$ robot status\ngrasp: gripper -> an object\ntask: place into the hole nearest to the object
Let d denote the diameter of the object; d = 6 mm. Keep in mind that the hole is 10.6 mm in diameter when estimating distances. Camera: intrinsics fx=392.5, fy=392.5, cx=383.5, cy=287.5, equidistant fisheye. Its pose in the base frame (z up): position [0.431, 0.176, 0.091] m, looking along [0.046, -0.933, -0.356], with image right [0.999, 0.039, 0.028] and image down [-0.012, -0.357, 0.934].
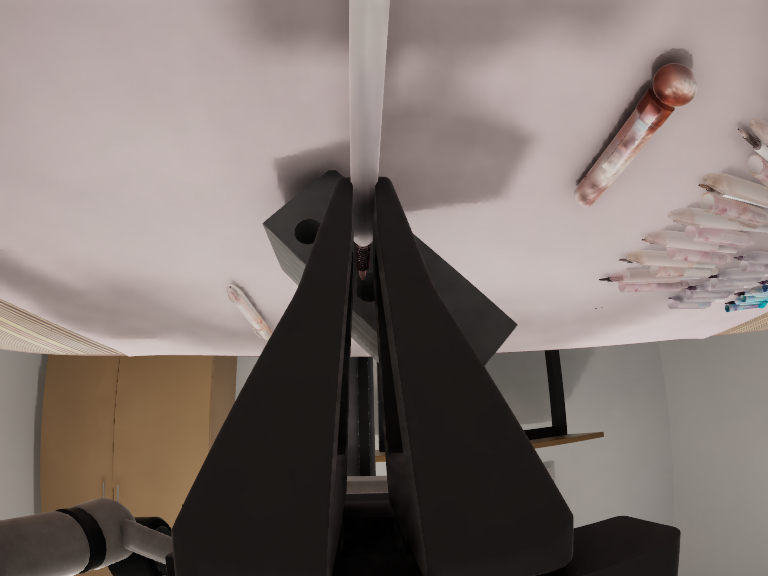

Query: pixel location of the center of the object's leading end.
[362, 279]
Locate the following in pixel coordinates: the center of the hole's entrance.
[369, 287]
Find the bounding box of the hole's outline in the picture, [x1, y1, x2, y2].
[354, 273, 384, 301]
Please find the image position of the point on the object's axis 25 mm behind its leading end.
[363, 232]
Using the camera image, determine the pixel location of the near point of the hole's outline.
[368, 302]
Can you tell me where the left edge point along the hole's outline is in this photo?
[354, 286]
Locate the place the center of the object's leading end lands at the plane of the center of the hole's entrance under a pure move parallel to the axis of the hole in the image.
[362, 292]
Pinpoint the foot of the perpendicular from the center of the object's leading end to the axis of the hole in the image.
[370, 273]
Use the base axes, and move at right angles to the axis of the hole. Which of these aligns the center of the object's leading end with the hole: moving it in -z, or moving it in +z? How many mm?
2.0 mm -z
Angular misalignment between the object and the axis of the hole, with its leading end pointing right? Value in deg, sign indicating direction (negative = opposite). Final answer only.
0.8
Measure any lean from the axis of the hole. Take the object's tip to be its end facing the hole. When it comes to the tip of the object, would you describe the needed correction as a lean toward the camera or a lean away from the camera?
Away
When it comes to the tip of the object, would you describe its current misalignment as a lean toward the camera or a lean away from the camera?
Toward
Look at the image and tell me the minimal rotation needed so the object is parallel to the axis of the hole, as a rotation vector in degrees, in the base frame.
[7, 0, 0]
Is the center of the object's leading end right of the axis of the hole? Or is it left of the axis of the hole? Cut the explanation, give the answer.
left
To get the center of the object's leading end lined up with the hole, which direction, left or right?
right
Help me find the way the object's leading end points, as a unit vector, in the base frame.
[-0.02, -0.99, 0.12]
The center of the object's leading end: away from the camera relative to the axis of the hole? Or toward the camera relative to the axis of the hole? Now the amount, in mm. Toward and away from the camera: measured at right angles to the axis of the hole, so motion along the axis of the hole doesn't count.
2.2 mm toward
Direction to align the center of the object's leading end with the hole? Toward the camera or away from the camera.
away
